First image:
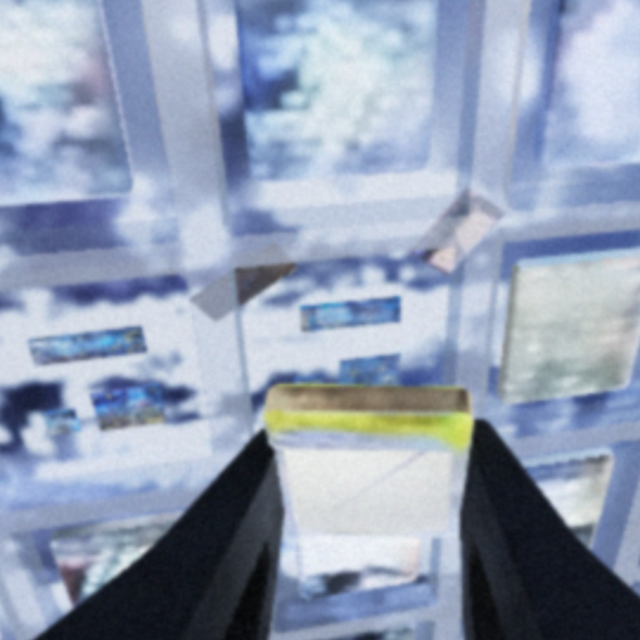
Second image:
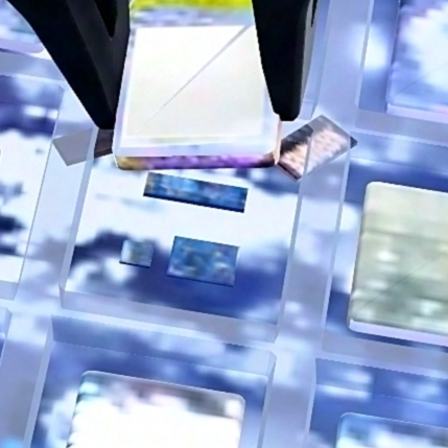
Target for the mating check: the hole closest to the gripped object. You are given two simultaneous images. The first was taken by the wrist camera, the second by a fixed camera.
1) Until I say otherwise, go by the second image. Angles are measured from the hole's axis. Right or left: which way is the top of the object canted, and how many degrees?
Left, 13 degrees

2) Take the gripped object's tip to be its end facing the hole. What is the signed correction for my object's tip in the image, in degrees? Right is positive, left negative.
-13°

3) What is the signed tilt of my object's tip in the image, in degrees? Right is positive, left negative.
13°

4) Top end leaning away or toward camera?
toward

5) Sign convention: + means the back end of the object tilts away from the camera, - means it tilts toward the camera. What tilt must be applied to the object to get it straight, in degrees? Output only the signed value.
+9

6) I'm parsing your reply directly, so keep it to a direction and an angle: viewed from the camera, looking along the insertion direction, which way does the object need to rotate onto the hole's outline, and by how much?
clockwise 3°

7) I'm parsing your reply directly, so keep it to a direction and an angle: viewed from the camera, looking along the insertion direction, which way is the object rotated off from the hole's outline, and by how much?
counterclockwise 3°

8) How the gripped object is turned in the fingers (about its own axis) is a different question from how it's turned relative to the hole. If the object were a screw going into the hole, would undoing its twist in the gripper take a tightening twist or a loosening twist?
It would take a tightening twist of 3 degrees.

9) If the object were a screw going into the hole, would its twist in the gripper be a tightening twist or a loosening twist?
It would be a loosening twist of 3 degrees.

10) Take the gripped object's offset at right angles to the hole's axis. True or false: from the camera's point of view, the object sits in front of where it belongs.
False

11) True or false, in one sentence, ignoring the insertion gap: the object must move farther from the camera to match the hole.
False, it must not move farther from the camera.
